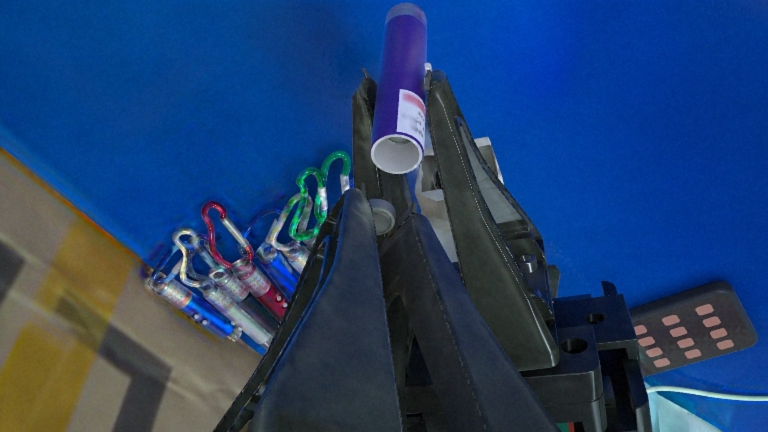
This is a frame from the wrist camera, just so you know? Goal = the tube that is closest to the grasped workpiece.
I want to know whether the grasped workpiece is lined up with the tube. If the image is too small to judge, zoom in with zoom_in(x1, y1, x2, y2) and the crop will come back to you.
zoom_in(320, 100, 460, 240)
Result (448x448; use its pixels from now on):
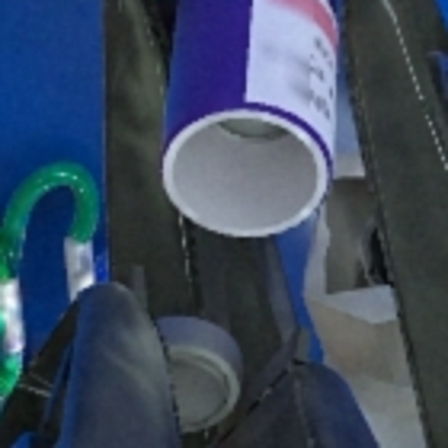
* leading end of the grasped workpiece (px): (178, 360)
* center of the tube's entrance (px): (245, 174)
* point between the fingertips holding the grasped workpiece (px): (174, 374)
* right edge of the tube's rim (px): (318, 178)
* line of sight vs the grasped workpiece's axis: 42 degrees
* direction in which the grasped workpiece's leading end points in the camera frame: [-0.01, -0.68, 0.74]
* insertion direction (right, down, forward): [0.05, -0.71, 0.70]
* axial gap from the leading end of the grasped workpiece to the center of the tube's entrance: 16.7 mm
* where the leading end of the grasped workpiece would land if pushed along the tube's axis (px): (191, 202)
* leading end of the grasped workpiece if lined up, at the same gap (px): (237, 332)
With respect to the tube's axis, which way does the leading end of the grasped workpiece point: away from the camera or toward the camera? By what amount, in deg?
away, 3 degrees
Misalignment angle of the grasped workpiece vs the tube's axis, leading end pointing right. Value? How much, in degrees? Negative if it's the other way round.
-3
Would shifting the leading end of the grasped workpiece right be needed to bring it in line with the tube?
yes
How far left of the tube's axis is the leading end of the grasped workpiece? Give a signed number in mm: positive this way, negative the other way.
3.9
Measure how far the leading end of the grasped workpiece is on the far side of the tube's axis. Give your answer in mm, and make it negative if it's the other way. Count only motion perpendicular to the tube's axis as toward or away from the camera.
3.1
